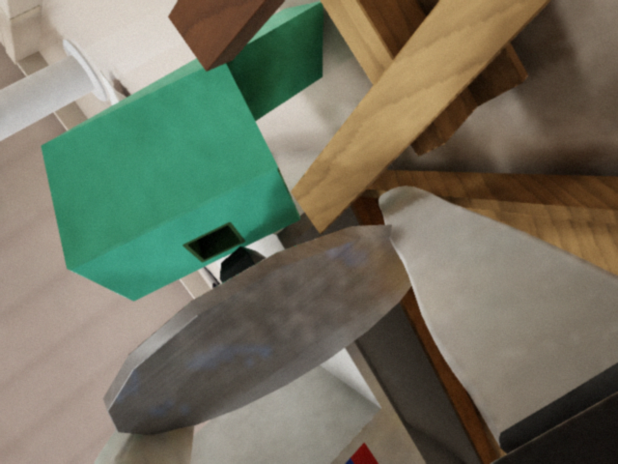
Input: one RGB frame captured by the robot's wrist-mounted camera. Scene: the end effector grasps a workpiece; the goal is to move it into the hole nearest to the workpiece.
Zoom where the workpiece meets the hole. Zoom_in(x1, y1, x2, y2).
zoom_in(80, 160, 310, 390)
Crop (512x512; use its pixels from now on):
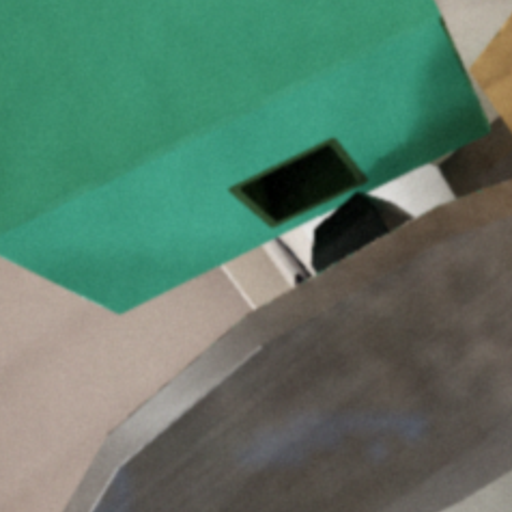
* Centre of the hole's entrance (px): (301, 184)
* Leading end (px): (352, 214)
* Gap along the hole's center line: 0.3 cm
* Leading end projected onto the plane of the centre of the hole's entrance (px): (343, 191)

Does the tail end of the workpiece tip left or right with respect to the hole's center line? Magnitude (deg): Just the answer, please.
Right, 5 degrees

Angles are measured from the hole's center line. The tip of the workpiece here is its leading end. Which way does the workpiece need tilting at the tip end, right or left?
Right

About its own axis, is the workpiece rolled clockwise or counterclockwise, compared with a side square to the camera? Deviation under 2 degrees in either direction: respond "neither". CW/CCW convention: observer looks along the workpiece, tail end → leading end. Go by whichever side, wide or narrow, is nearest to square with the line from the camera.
Counterclockwise

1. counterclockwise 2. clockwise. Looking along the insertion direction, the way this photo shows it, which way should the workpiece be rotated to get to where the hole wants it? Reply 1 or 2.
2

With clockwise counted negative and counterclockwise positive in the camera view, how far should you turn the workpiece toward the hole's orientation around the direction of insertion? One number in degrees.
-19°

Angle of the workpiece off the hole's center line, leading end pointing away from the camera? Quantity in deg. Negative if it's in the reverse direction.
2

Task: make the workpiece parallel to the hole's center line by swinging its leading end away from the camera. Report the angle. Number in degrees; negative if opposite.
-2

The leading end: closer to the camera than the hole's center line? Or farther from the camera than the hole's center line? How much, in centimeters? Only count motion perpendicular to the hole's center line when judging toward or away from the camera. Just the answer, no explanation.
Farther, 0.5 cm

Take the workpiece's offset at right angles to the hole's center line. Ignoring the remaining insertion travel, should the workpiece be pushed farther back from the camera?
No.
